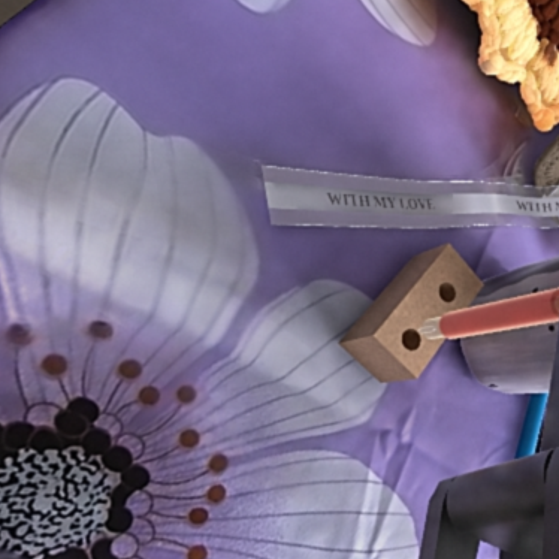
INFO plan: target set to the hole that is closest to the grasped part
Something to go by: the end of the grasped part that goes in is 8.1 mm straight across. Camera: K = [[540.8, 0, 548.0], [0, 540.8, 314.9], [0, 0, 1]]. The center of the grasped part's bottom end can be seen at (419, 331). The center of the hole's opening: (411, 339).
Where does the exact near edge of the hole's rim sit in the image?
(401, 341)
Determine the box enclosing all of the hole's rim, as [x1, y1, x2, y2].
[401, 328, 420, 350]
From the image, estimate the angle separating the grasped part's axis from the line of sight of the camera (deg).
35°
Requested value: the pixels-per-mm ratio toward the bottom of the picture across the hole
2.3
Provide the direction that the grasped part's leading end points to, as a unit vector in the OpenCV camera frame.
[-0.73, 0.13, 0.67]
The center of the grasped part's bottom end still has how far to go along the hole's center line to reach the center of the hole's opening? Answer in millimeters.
10 mm
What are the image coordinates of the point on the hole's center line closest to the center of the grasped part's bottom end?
(424, 337)
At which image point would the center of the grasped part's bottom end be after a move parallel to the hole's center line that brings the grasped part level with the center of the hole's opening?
(406, 333)
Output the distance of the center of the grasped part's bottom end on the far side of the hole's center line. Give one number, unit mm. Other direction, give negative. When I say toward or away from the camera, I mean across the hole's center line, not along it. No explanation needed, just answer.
-2
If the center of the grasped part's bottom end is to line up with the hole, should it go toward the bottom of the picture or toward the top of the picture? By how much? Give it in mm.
down, 3 mm
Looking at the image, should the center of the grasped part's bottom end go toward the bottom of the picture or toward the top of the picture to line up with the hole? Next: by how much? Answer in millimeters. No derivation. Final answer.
down, 3 mm
